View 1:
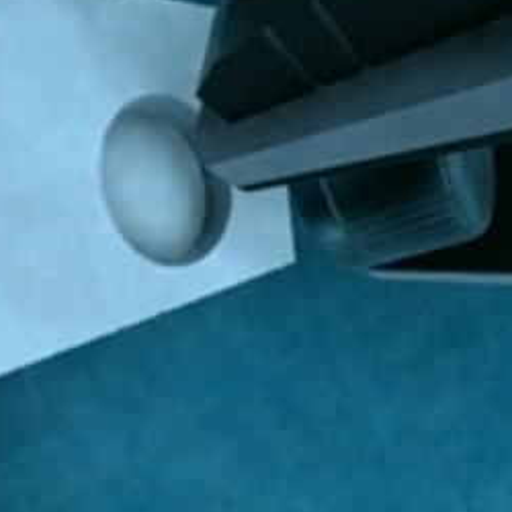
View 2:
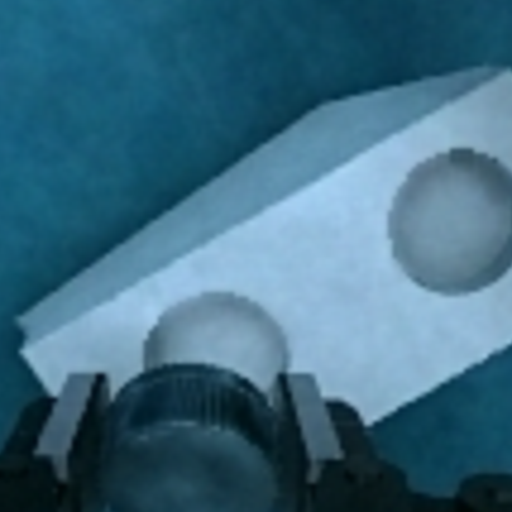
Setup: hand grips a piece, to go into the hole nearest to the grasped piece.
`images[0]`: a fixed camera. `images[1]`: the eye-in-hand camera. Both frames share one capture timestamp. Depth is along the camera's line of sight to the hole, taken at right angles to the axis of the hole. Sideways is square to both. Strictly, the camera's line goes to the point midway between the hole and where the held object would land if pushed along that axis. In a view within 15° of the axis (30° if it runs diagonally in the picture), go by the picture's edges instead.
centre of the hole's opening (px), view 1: x=174, y=185
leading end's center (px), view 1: x=337, y=163
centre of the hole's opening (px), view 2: x=216, y=362
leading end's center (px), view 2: x=190, y=430
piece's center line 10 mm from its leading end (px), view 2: x=189, y=468
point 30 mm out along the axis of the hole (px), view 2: x=221, y=421
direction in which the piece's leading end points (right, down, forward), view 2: [0.02, -0.49, 0.87]
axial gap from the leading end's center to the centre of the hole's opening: 33.3 mm
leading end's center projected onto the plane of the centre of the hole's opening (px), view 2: x=190, y=363
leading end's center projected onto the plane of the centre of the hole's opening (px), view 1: x=195, y=195

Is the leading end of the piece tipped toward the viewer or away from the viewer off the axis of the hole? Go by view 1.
toward

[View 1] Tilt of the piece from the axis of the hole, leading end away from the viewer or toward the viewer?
toward

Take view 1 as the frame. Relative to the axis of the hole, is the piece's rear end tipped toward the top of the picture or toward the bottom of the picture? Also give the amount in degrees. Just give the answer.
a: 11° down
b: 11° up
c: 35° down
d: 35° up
b

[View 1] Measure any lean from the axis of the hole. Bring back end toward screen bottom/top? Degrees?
Toward screen bottom, 11°

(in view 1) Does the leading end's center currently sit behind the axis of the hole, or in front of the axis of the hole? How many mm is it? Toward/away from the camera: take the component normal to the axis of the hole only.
4.8 mm behind

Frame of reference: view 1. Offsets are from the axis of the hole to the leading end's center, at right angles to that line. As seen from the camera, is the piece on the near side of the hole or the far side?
far
